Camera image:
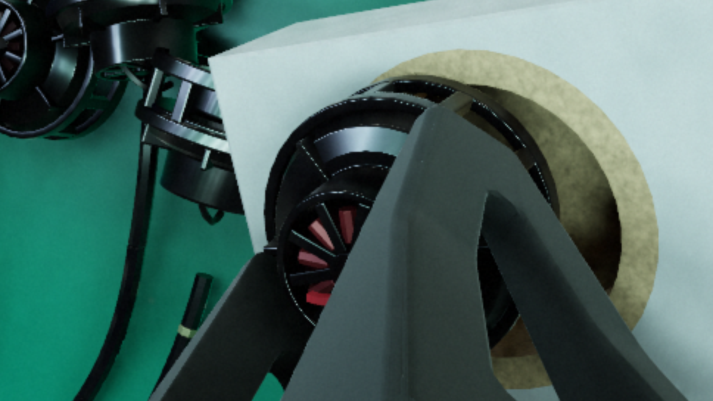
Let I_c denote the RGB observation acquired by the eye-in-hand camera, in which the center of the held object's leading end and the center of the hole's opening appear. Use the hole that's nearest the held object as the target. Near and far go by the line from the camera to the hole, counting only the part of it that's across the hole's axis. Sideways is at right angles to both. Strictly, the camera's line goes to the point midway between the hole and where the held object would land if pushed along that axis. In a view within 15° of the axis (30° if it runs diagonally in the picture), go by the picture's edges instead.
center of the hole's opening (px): (478, 223)
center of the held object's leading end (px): (430, 204)
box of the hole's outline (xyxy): [351, 84, 621, 357]
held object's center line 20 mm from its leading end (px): (370, 255)
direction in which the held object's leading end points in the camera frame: [0.46, -0.24, 0.85]

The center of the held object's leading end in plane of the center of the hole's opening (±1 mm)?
yes
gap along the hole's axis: 0.7 mm
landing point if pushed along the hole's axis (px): (432, 203)

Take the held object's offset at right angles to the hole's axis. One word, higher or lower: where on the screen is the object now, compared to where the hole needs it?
higher

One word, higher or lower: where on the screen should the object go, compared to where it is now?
lower

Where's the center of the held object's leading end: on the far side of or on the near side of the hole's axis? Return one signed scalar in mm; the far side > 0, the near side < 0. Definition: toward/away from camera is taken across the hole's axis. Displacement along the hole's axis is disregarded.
3.6

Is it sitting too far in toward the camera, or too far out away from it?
Too far out away from it

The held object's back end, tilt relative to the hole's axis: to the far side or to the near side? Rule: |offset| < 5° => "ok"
ok
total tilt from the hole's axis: 1°
